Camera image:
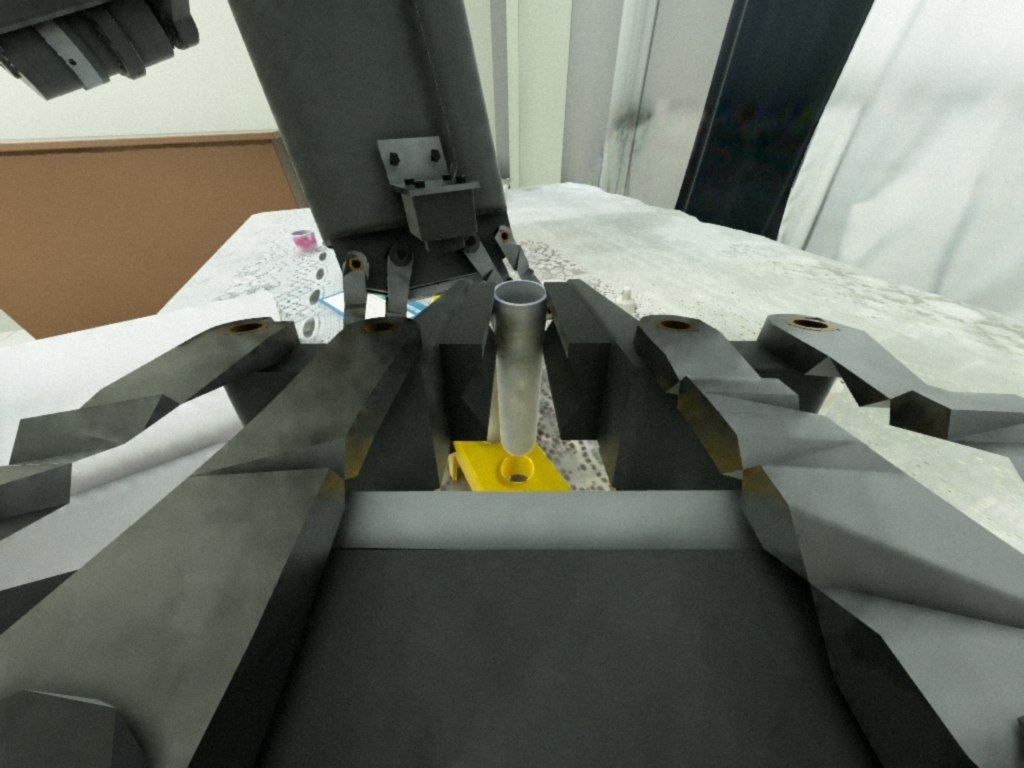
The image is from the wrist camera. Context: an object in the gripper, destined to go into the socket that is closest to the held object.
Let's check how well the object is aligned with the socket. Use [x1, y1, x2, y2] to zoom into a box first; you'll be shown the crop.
[390, 320, 610, 540]
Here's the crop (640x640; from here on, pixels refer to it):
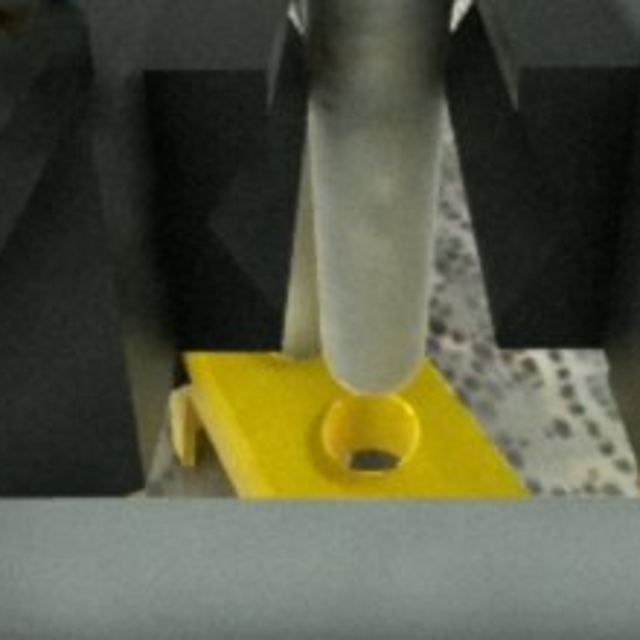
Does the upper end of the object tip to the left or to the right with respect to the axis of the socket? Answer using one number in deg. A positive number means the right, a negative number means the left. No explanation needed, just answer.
1
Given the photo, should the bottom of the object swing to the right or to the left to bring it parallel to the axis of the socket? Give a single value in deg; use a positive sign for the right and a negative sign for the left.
1
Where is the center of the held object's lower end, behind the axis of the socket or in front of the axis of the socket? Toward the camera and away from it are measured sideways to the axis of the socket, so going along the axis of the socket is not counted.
In front
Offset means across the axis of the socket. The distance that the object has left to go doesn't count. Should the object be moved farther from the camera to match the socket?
Yes
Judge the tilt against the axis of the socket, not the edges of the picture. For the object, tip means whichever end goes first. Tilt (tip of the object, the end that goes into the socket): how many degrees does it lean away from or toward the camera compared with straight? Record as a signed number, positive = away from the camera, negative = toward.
2°
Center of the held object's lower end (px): (373, 367)
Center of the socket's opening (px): (370, 430)
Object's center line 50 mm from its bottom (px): (376, 116)
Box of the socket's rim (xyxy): [324, 392, 416, 470]
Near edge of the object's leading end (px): (373, 402)
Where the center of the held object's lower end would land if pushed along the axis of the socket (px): (374, 440)
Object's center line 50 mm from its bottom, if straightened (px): (369, 109)
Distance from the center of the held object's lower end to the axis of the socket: 2.1 mm
